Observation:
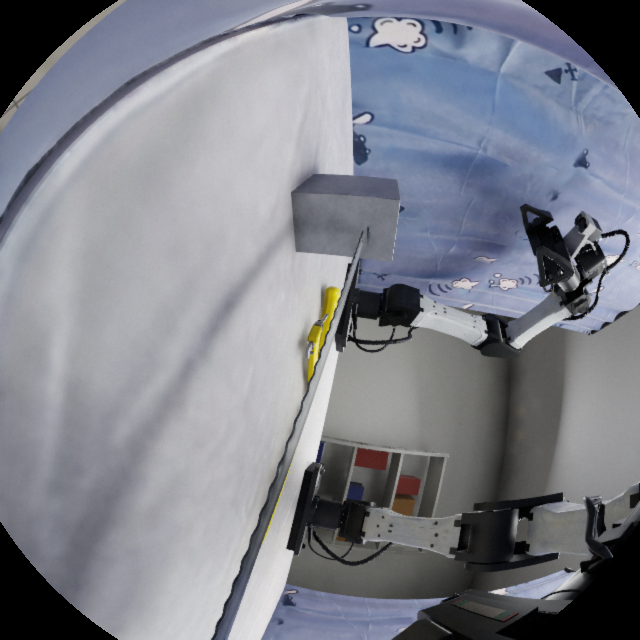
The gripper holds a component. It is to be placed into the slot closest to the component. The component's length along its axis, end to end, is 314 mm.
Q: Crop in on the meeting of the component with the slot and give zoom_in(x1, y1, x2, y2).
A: zoom_in(290, 180, 390, 280)
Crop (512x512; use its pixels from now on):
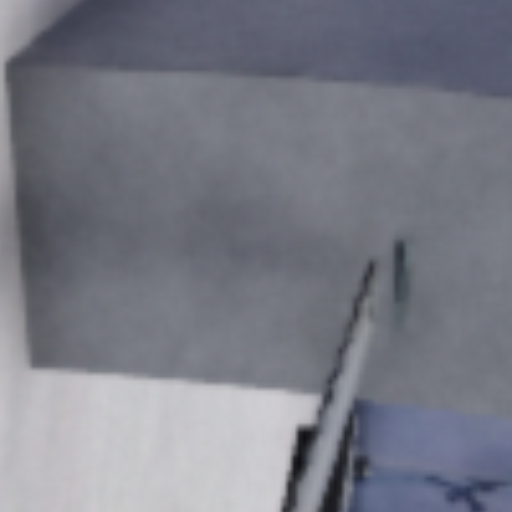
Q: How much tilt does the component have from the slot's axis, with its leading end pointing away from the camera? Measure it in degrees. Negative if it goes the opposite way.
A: 1
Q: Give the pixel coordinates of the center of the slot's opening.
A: (400, 284)
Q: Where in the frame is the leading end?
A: (377, 284)
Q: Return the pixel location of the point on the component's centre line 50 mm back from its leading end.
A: (307, 498)
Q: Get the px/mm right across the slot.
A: 8.0
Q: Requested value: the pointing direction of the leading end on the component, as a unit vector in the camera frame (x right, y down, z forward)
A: [0.27, -0.66, 0.70]
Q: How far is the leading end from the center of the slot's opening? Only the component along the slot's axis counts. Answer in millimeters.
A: 2.1 mm
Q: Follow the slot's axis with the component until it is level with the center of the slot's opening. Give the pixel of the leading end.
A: (378, 277)
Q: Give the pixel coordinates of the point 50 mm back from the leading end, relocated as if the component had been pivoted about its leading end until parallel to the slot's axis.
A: (329, 507)
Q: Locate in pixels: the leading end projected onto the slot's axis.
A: (398, 291)
